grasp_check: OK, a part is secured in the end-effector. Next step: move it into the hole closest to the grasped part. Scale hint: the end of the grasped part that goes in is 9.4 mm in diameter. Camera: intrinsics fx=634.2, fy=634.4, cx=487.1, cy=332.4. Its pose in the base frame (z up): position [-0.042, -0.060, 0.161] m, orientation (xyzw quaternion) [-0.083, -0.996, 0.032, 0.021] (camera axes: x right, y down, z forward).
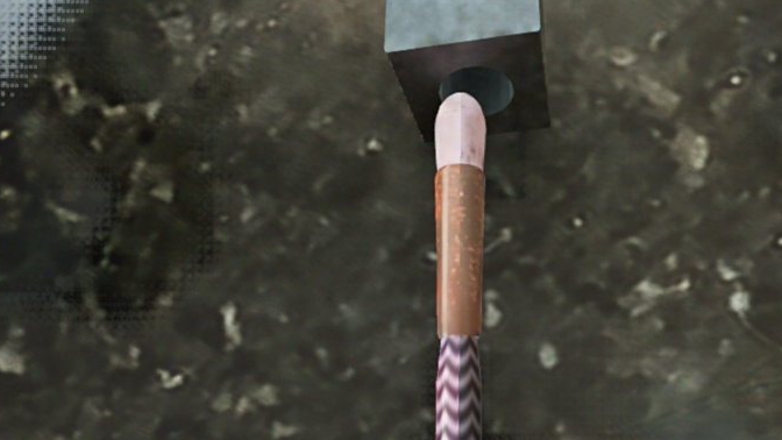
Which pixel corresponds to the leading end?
[460, 95]
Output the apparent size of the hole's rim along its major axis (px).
73 px
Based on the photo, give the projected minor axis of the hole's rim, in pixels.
50 px
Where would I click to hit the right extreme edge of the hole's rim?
[513, 92]
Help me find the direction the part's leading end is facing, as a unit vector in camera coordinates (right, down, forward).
[0.00, -0.99, 0.16]
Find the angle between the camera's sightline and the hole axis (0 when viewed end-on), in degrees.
50 degrees
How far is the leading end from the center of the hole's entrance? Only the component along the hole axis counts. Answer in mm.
3.6 mm
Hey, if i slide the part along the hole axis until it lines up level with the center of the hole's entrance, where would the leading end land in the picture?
[460, 80]
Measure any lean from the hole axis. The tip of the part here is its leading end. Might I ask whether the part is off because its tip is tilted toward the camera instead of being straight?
Yes
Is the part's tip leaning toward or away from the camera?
It's leaning toward the camera.
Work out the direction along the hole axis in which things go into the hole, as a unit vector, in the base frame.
[-0.15, -0.95, -0.26]
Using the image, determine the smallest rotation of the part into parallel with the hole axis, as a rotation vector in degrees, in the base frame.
[10, -2, 1]
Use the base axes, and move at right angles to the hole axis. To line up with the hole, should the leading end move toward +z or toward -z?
-z
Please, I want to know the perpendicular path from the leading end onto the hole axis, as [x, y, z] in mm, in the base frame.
[-2.9, 1.4, -3.5]
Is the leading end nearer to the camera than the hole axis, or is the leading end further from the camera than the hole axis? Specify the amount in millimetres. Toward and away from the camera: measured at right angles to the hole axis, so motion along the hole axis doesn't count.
nearer, 3.6 mm
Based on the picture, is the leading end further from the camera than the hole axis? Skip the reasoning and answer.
no
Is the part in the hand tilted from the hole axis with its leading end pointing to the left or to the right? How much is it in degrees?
right, 1 degree
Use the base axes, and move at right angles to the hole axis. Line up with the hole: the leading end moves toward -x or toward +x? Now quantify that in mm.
-x, 2.9 mm
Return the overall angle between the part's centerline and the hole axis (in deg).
10 degrees
